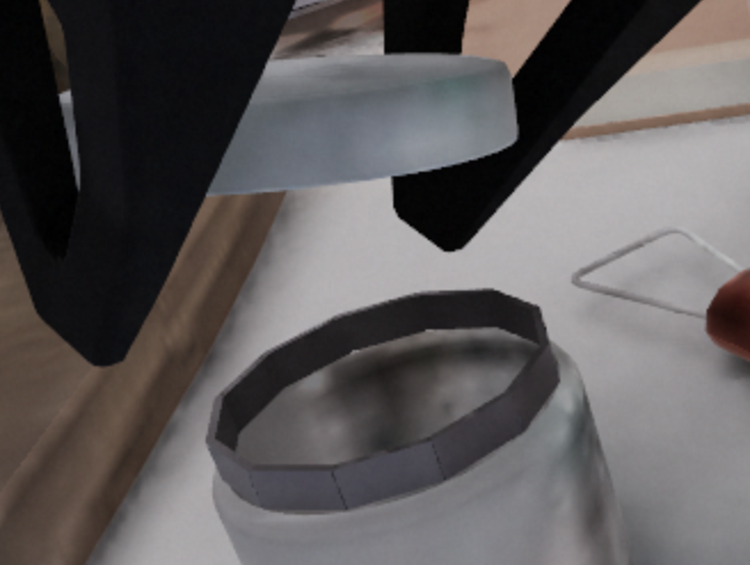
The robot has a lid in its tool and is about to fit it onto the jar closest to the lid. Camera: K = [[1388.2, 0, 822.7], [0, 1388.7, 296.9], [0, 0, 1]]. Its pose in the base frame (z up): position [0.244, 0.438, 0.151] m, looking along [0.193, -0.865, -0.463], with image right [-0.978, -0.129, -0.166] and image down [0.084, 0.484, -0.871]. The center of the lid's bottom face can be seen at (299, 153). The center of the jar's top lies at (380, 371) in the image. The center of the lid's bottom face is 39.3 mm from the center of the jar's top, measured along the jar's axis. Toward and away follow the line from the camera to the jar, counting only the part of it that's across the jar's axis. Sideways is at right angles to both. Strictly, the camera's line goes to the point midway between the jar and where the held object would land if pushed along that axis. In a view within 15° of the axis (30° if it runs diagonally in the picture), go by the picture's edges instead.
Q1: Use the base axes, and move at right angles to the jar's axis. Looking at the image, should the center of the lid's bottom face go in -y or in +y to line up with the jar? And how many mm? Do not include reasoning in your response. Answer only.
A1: 5.1 mm -y

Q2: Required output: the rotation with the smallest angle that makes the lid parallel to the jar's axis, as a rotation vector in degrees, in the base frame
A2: [-13, 5, 0]

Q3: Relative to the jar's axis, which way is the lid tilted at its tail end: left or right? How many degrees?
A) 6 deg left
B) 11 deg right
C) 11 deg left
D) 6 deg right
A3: B

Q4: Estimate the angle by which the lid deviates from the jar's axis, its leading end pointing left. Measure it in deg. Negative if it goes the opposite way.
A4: 11

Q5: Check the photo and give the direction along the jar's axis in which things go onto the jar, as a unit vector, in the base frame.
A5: [0.00, 0.00, -1.00]

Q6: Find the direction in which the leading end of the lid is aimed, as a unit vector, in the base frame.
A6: [0.09, 0.23, -0.97]

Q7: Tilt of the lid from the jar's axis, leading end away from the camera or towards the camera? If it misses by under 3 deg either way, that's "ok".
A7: towards

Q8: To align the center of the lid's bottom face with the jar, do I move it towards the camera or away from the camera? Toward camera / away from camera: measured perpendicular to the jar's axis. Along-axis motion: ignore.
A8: away

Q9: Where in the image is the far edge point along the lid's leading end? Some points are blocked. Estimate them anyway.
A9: (284, 127)

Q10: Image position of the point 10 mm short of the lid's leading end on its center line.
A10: (289, 82)

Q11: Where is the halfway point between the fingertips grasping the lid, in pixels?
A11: (274, 279)

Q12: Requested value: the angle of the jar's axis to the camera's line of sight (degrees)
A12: 64

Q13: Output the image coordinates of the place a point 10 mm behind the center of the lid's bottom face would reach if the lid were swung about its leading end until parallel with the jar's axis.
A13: (275, 86)

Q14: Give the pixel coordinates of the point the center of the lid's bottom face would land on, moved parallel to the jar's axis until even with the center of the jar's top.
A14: (386, 387)
